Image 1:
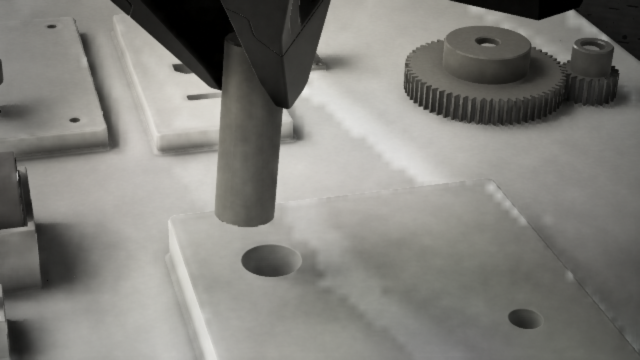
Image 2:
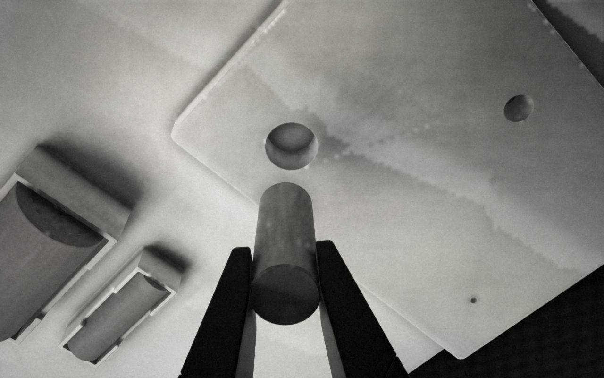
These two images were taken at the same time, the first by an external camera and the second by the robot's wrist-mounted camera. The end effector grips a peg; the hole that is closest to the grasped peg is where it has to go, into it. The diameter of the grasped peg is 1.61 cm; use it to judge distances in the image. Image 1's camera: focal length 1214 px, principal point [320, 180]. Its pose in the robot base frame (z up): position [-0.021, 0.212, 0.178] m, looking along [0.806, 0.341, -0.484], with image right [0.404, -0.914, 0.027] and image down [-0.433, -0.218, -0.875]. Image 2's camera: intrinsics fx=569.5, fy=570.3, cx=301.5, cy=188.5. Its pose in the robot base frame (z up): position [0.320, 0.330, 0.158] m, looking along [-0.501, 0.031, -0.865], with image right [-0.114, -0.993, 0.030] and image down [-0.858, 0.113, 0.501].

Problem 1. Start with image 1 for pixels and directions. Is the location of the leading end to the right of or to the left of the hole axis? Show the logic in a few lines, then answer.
Leading end at [244, 215], hole at [271, 260]
Gap along the axis ≈ 19.2 mm
Pushed straight in, it lands at [244, 275]
Its miss has a component of 27.0 px to the left
Scale that way ≈ 3.58 px/mm
Offset = 27.0 / 3.58 = 7.5 mm
=> Left
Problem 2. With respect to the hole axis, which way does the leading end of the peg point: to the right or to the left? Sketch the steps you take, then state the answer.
Leading end at [244, 215]
30 mm back along its center line: [251, 110]
If it were straight, that would be at [243, 115]
The difference has a component of 7.6 px to the right
At about 3.88 px/mm, that's 7.6 / 3.88 = 2.0 mm
Its back end leans asin(2.0 / 30) = 4° that way, so its leading end points to the left
=> Left
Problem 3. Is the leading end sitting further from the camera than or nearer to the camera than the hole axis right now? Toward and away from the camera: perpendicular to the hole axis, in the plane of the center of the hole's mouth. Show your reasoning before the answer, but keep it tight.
Image 1: leading end at [244, 215], hole at [271, 260]
Image 2: leading end at [285, 206], hole at [291, 146]
Let g be the gap along the axis, d the offset away from image 1's camera, and s the offset to the right in image 1
s ≈ -7.5 mm
In image 1 it looks 11.9 mm out along the axis: 0.84 g + 0.54 d + 0.01 s = 11.9
In image 2 it looks 17.8 mm out along the axis: 0.44 g - 0.77 d - 0.47 s = 17.8
Solving: g = 19.1 mm, d = -7.6 mm
=> Nearer
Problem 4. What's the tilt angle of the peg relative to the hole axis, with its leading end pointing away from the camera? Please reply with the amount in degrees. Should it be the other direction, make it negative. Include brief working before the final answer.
If it were straight, the peg would be seen about 59° from end-on
It's seen about 66° from end-on
Its back end leans 66 - 59 = 7° further from the camera, so its leading end points nearer to the camera
=> -7
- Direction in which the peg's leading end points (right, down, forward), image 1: [-0.09, 0.92, 0.38]
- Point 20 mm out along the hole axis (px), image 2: [292, 176]
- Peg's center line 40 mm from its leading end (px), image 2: [285, 275]
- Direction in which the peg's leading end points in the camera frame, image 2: [-0.02, -0.38, 0.92]
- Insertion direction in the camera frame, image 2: [-0.03, -0.50, 0.87]
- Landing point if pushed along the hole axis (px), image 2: [285, 175]
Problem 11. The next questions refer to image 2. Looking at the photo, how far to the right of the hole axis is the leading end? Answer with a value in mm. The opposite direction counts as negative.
-2.2
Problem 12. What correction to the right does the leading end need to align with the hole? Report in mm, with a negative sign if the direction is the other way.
2.2
